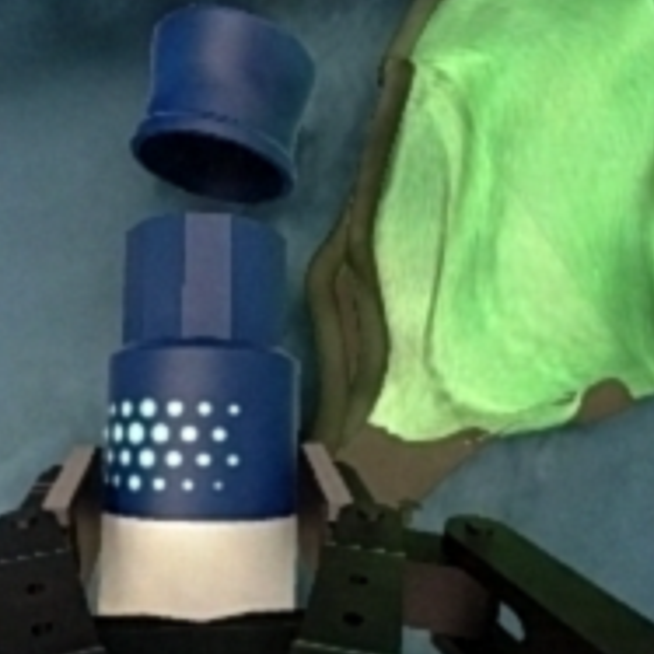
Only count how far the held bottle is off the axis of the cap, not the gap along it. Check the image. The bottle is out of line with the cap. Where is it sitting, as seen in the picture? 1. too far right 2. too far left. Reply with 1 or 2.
1
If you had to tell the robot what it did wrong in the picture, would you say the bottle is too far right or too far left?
I'd say it's too far right.
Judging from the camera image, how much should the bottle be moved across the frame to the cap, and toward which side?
2.4 mm toward the left
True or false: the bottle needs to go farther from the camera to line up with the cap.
True
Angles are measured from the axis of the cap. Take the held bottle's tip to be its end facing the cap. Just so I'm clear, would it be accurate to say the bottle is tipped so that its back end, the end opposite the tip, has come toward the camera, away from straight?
Yes
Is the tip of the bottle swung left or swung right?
It's swung left.
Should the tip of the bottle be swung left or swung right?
It should be swung right.
